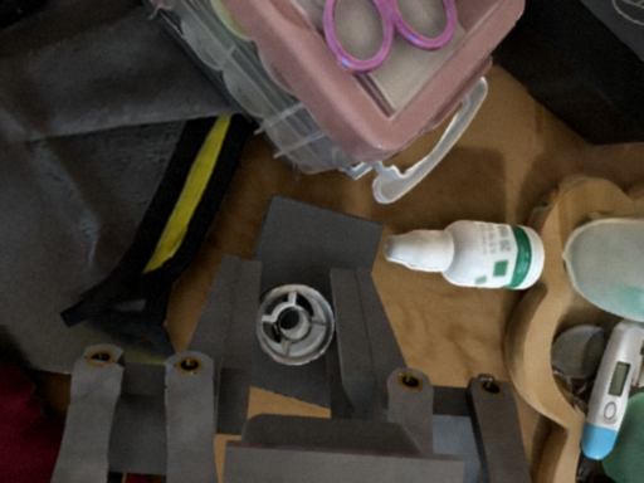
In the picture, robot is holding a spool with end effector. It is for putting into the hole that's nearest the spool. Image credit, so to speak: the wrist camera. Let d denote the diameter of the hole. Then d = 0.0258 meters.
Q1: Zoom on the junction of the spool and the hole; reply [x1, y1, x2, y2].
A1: [220, 230, 380, 390]
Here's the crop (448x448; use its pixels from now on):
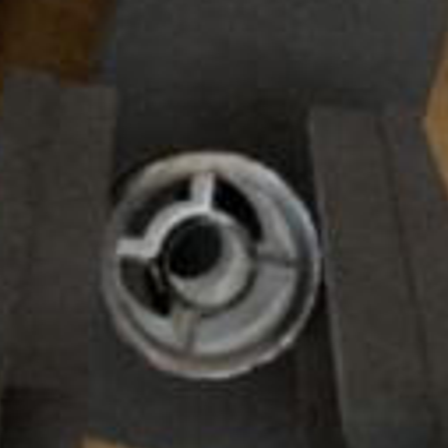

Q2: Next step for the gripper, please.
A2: Swing the spool's rear end 10.1° left and 2.3° toward the bottom of the picture, pivoting on its leading end. Move the spool 4.3 mm right and 4.9 mm toward the bottom of the picture. Then guide it straight in.
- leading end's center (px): (188, 245)
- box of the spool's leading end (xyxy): [89, 146, 286, 344]
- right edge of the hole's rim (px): (325, 275)
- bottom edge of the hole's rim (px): (228, 372)
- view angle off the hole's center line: 8.5°
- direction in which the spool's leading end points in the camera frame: [-0.12, 0.06, 0.99]
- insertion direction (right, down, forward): [0.06, 0.02, 1.00]
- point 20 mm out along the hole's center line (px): (214, 294)

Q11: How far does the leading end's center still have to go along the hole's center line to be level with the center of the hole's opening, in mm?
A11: Can't tell exactly when looking along the axis: roughly 0 to 24 mm. A look from the side would help.
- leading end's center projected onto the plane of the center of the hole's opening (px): (196, 237)
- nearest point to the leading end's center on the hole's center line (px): (221, 284)
